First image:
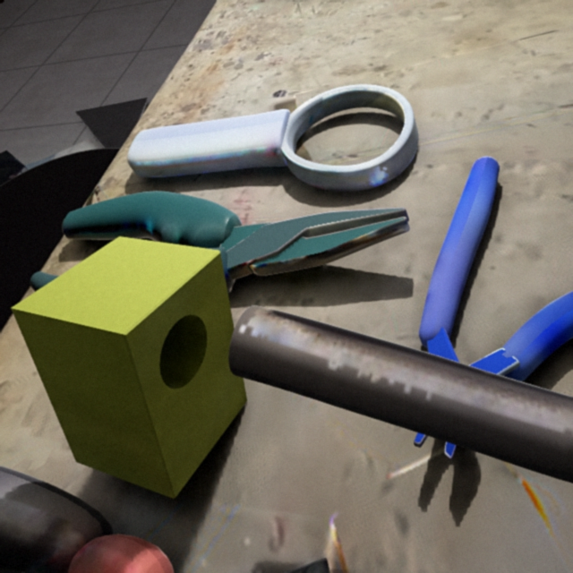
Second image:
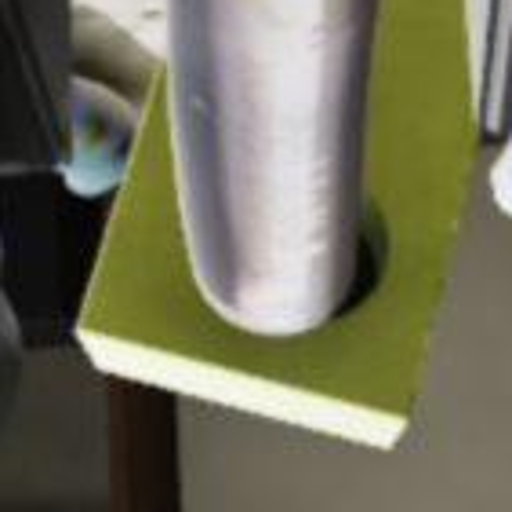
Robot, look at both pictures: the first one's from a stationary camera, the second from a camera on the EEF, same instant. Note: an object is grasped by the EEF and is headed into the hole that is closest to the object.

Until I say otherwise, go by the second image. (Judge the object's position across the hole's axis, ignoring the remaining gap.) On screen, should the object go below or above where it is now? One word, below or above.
above

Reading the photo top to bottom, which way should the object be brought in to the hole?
Toward the top

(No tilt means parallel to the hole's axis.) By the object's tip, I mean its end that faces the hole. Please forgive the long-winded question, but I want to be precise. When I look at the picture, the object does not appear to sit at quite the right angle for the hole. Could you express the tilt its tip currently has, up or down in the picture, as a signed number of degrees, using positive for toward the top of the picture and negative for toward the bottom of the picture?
-9°

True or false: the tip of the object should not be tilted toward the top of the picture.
False

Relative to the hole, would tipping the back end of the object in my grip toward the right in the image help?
Yes

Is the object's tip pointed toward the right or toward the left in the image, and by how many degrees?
Toward the right, 2°

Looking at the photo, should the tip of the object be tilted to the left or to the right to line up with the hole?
To the left.

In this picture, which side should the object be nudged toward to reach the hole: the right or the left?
It should be nudged toward the right.

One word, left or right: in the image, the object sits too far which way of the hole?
left

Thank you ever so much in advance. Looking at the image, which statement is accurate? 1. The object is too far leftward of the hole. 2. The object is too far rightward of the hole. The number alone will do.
1
